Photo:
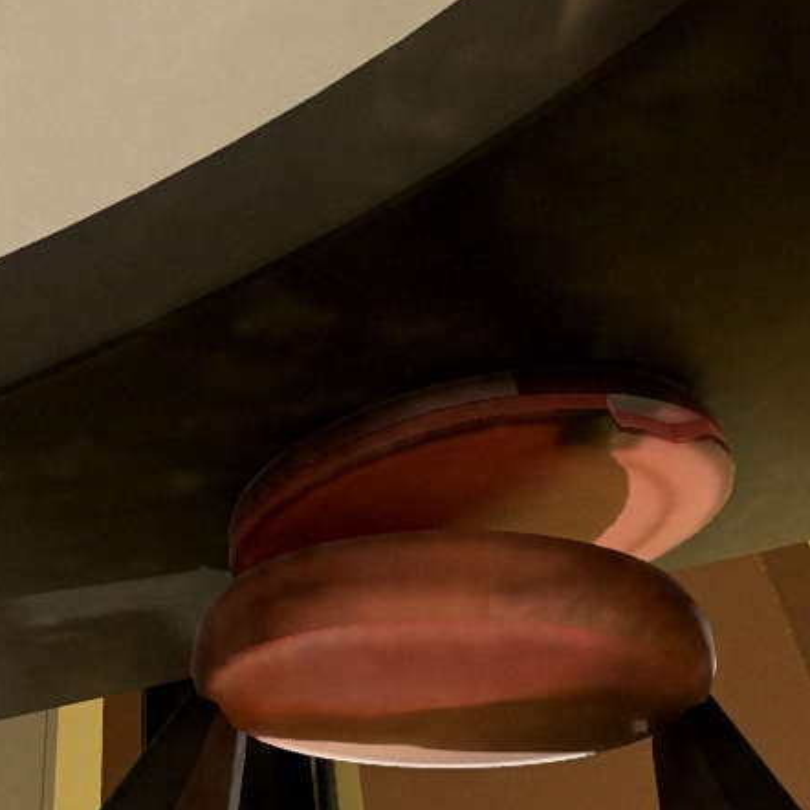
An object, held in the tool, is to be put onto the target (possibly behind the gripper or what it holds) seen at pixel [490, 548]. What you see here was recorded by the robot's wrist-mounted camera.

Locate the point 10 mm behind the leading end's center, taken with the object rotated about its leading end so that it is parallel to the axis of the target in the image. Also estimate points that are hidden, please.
(467, 704)
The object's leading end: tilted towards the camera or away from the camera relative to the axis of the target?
away
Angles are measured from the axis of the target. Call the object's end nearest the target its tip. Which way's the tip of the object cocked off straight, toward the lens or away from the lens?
Away
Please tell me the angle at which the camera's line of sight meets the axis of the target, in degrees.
70
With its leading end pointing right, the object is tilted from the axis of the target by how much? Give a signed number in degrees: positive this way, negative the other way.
11
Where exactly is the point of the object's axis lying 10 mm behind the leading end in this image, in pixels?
(450, 705)
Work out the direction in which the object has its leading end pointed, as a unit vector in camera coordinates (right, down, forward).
[0.01, -0.77, 0.64]
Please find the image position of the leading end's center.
(450, 615)
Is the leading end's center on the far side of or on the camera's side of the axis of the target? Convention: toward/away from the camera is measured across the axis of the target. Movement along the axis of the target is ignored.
camera's side
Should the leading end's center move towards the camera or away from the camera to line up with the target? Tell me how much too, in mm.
5.2 mm away
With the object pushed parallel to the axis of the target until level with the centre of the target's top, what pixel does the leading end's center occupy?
(436, 545)
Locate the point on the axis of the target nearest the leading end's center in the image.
(506, 615)
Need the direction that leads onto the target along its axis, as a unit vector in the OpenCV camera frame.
[-0.19, -0.79, 0.59]
